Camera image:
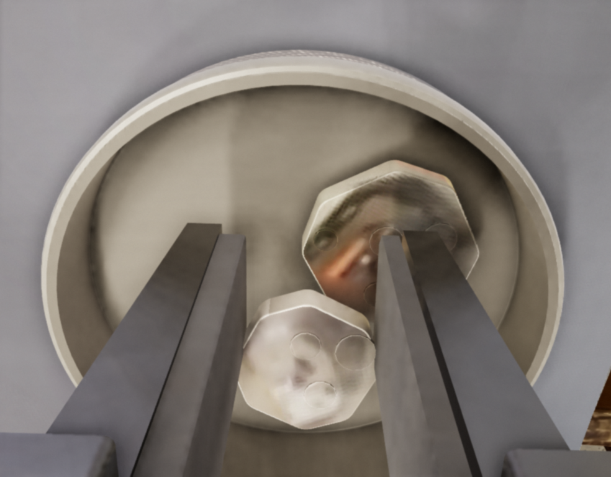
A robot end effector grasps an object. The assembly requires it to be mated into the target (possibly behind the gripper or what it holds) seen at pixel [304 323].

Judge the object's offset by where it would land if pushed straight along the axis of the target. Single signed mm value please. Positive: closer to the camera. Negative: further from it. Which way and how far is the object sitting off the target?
-0.7

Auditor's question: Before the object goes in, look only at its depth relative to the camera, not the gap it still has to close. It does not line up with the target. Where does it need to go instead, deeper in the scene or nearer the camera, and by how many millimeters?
Nearer the camera, 0.7 mm

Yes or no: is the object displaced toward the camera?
No

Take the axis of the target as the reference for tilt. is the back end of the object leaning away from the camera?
no
